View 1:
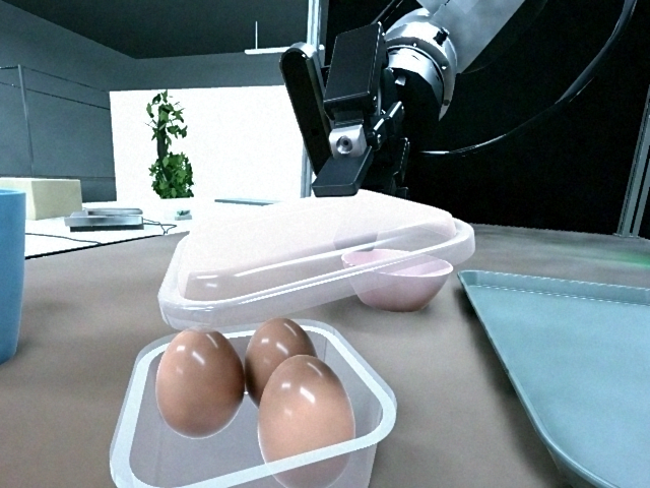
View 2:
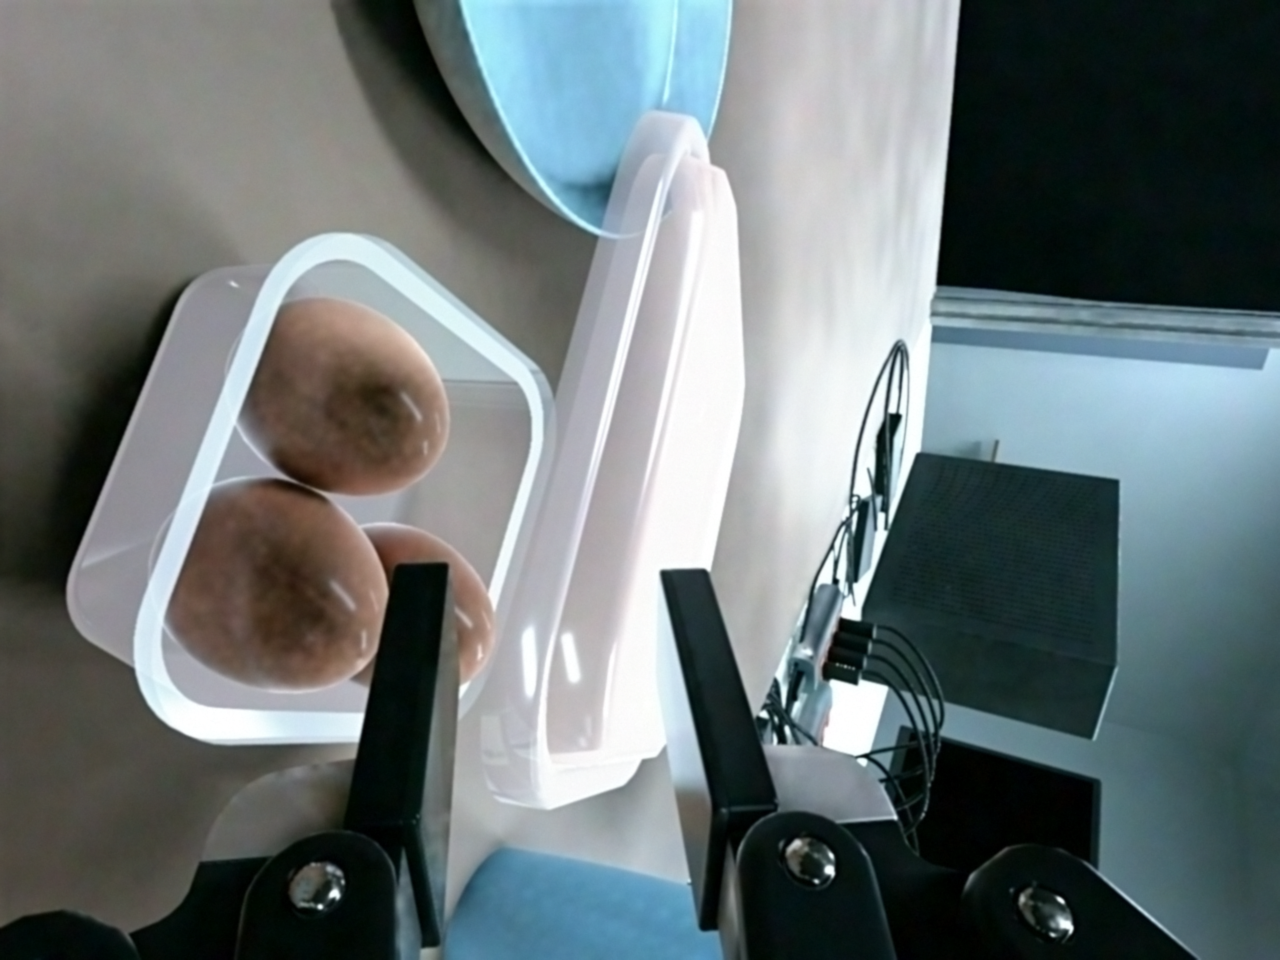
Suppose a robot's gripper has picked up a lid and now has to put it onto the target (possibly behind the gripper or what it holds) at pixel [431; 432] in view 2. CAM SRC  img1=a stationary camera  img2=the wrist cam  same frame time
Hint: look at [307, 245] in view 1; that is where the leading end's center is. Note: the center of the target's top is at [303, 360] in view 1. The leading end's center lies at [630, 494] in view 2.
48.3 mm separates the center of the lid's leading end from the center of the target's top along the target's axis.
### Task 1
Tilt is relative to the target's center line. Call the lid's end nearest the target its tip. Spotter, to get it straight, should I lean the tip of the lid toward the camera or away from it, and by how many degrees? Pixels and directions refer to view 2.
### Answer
Away from the camera, 13.2°
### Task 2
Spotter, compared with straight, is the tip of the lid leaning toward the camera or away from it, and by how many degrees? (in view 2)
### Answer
Toward the camera, 13.2°
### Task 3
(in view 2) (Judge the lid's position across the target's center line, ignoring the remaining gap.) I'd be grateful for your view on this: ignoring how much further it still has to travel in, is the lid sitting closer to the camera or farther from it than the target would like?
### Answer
closer
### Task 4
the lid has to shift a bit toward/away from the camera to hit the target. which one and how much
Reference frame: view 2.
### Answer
away, 2.6 mm
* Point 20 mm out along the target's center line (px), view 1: [305, 316]
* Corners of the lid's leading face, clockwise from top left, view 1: [184, 242], [368, 203], [509, 250], [148, 354]
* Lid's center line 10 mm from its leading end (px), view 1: [303, 222]
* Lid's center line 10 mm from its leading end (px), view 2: [685, 504]
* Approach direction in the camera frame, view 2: [-0.90, -0.16, 0.42]
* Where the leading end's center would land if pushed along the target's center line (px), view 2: [418, 455]
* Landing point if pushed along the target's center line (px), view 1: [302, 353]
